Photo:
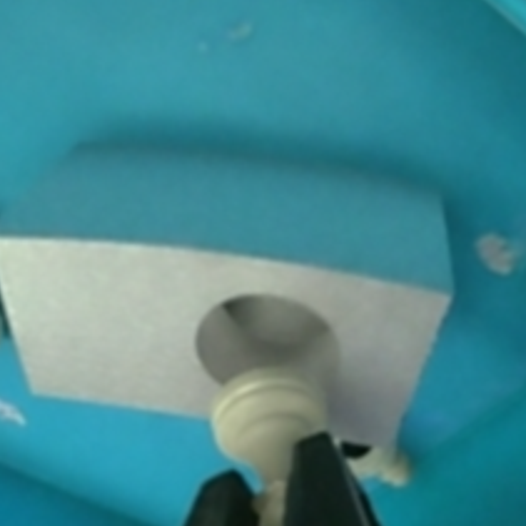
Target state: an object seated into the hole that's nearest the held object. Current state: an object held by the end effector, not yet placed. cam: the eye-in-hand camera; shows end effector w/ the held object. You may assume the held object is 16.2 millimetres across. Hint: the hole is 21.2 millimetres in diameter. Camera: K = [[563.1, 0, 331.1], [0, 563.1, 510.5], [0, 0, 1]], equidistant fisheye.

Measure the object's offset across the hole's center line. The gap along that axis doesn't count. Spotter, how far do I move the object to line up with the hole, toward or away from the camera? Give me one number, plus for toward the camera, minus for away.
+5 mm

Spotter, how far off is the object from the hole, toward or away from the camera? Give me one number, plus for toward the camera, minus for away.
-5 mm

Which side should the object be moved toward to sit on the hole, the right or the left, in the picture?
left

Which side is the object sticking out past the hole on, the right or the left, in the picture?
right

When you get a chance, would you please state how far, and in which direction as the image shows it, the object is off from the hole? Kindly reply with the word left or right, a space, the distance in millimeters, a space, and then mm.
right 2 mm

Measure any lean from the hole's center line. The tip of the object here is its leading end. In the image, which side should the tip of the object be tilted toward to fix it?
Right

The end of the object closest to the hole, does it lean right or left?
It leans left.
